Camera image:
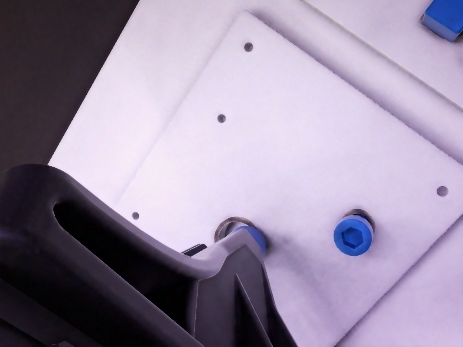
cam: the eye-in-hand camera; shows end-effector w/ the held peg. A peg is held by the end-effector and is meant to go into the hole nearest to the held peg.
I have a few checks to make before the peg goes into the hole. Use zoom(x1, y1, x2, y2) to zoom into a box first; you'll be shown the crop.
zoom(180, 180, 310, 310)
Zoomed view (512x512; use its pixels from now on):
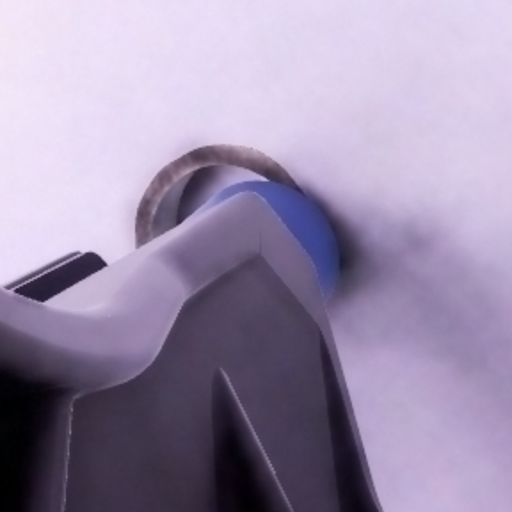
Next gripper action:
Swing the peg's back end 3 deg to the left, pivoting on its leading end. Move the peg 5 mm to the left. Then push it straight in.
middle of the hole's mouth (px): [227, 246]
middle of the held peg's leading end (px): [264, 254]
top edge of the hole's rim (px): [227, 164]
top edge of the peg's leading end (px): [264, 179]
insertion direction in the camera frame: [0.35, -0.10, 0.93]
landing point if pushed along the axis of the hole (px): [273, 247]
